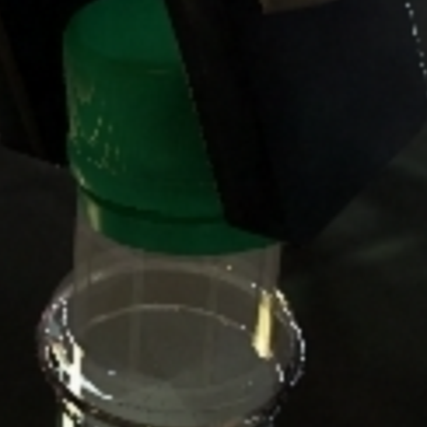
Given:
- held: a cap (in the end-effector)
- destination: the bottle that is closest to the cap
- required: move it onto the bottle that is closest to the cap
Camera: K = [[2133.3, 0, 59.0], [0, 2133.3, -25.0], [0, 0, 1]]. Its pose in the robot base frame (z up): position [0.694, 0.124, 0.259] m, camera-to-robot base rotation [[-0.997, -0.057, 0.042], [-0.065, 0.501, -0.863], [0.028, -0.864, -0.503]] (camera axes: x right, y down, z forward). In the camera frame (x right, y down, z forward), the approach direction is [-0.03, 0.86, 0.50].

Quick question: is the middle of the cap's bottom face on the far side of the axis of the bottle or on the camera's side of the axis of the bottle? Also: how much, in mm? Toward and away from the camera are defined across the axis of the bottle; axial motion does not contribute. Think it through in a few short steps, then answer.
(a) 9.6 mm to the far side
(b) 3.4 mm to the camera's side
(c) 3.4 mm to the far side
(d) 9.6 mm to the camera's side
Bottom at (212, 194), bottle at (179, 208)
Gap along the axis ≈ 4.4 mm
Pushed straight on, it lands at (209, 232)
Its miss has a component of 21.5 px towards the camera
Scale that way ≈ 6.24 px/mm
Offset = 21.5 / 6.24 = 3.4 mm
=> b
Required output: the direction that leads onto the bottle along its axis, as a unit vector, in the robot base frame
[0.00, 0.00, -1.00]
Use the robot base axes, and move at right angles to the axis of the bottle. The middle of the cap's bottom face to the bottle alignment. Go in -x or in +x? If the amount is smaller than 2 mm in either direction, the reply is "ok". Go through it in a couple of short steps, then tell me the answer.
Move right ≈ -3.1 mm, along [-1.00, 0.03, 0.00]
Move away from the camera ≈ 3.4 mm, along [-0.03, -1.00, 0.00]
x: -3.1 × -1.0 + 3.4 × -0.03 = 3.0 mm
=> +x
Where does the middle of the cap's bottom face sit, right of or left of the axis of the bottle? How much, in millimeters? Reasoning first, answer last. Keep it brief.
Bottom at (212, 194), bottle at (179, 208)
Gap along the axis ≈ 4.4 mm
Pushed straight on, it lands at (209, 232)
Its miss has a component of 32.1 px right
Scale that way ≈ 10.46 px/mm
Offset = 32.1 / 10.46 = 3.1 mm
=> 3.1 mm right
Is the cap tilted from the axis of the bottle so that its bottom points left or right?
Right
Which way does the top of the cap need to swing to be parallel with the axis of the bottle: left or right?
Right
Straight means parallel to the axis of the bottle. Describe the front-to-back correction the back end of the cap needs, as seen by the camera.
Leaning toward the camera
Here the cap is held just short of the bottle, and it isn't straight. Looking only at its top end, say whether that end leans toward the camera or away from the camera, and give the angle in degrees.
Away from the camera, 9°
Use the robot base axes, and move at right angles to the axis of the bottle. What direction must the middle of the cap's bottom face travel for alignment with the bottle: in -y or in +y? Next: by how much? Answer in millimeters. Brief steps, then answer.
Move right ≈ -3.1 mm, along [-1.00, 0.03, 0.00]
Move away from the camera ≈ 3.4 mm, along [-0.03, -1.00, 0.00]
y: -3.1 × 0.03 + 3.4 × -1.0 = -3.5 mm
=> 3.5 mm -y
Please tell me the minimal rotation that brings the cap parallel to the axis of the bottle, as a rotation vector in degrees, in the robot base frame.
[-9, -8, 0]
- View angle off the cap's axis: 64°
